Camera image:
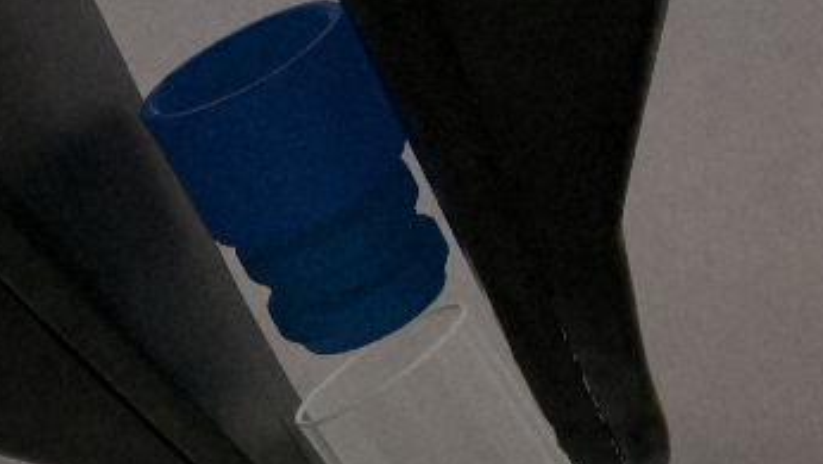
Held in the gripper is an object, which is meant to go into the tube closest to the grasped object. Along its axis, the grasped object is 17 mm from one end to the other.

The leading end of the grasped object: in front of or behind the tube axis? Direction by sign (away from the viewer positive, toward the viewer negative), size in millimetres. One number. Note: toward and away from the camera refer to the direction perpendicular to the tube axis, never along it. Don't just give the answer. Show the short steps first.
Leading end at [374, 309], tube at [379, 362]
Gap along the axis ≈ 2.8 mm
Pushed straight in, it lands at [401, 347]
Its miss has a component of 1.0 px toward the viewer
Scale that way ≈ 3.42 px/mm
Offset = 1.0 / 3.42 = 0.3 mm
=> -0.3
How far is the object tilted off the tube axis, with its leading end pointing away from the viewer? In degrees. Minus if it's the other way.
11
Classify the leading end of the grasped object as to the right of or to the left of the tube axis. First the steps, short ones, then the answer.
Leading end at [374, 309], tube at [379, 362]
Gap along the axis ≈ 2.8 mm
Pushed straight in, it lands at [401, 347]
Its miss has a component of 26.6 px to the right
Scale that way ≈ 17.13 px/mm
Offset = 26.6 / 17.13 = 1.6 mm
=> Right
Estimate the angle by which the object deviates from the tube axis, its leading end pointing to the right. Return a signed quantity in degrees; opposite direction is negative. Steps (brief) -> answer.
Leading end at [374, 309]
10 mm back along its center line: [296, 162]
If it were straight, that would be at [276, 167]
The difference has a component of 18.3 px to the right
At about 17.65 px/mm, that's 18.3 / 17.65 = 1.0 mm
Its tail end leans asin(1.0 / 10) = 6° that way, so its leading end points to the left
=> -6
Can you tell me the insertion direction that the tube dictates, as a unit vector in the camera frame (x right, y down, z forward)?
[0.56, 0.79, 0.24]
